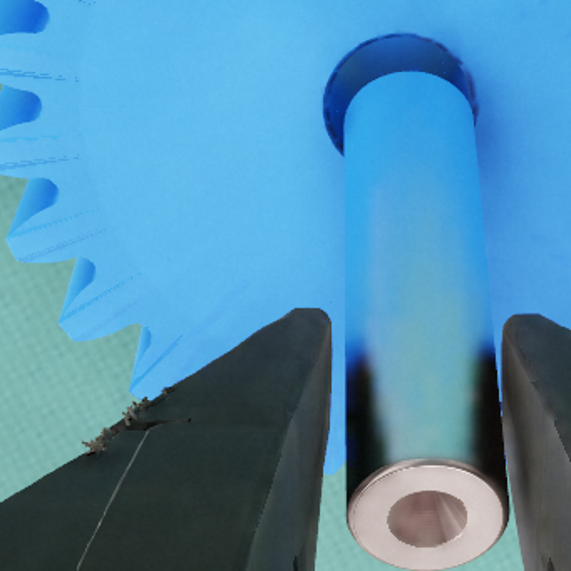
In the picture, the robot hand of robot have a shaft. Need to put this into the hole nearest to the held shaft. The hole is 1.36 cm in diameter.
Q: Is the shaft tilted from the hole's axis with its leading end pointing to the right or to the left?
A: right
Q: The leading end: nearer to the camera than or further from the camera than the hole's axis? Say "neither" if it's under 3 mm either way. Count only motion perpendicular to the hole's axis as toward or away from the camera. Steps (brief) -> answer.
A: Leading end at (408, 122), hole at (400, 107)
Gap along the axis ≈ 4.1 mm
Pushed straight in, it lands at (407, 107)
Its miss has a component of 0.9 px further from the camera
Scale that way ≈ 9.96 px/mm
Offset = 0.9 / 9.96 = 0.1 mm
Final answer: neither
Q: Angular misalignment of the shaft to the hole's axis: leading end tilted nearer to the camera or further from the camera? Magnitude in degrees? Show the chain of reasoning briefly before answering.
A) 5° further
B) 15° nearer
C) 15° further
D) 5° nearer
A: Leading end at (408, 122)
50 mm back along its center line: (428, 519)
If it were straight, that would be at (435, 366)
The difference has a component of 163.7 px further from the camera
At about 12.37 px/mm, that's 163.7 / 12.37 = 13.2 mm
Its back end leans asin(13.2 / 50) = 15° that way, so its leading end points nearer to the camera
Final answer: B
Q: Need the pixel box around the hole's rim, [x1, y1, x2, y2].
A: [328, 39, 472, 174]
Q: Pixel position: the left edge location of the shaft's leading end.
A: (344, 127)
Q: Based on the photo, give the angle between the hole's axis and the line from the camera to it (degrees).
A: 20°
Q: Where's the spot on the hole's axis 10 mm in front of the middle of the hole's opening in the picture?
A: (404, 144)
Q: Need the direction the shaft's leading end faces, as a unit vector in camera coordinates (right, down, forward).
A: [-0.02, -0.60, 0.80]
